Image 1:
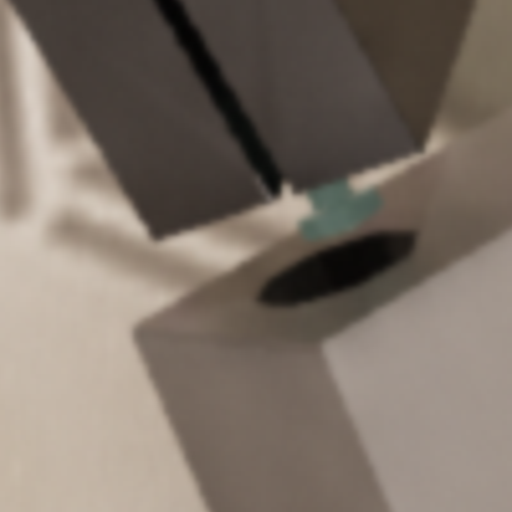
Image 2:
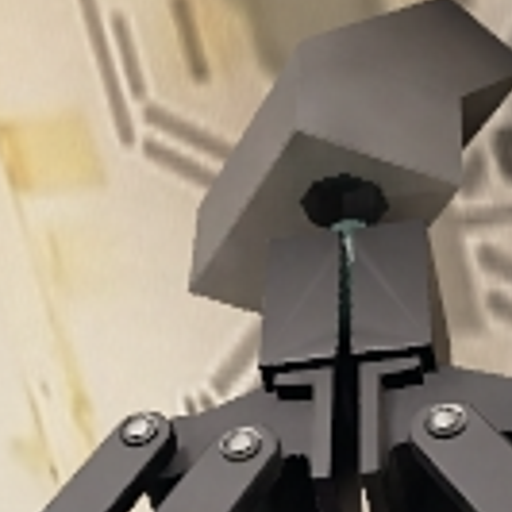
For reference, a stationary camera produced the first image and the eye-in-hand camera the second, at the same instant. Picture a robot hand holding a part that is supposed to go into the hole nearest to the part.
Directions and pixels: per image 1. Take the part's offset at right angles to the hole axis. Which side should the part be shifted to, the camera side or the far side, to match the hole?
The camera side, 2.7 mm.

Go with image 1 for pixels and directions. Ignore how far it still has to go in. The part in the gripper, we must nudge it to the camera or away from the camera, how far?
To the camera, 2.7 mm.

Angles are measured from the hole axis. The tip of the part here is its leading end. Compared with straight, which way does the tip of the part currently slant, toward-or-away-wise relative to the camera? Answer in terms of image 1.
Toward the camera

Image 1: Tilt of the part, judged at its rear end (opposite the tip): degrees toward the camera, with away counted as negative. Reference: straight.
-7.9°

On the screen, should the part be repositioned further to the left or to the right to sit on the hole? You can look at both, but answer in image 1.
It should be repositioned further to the left.

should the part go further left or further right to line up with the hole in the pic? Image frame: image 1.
further left

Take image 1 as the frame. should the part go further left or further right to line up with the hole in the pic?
further left
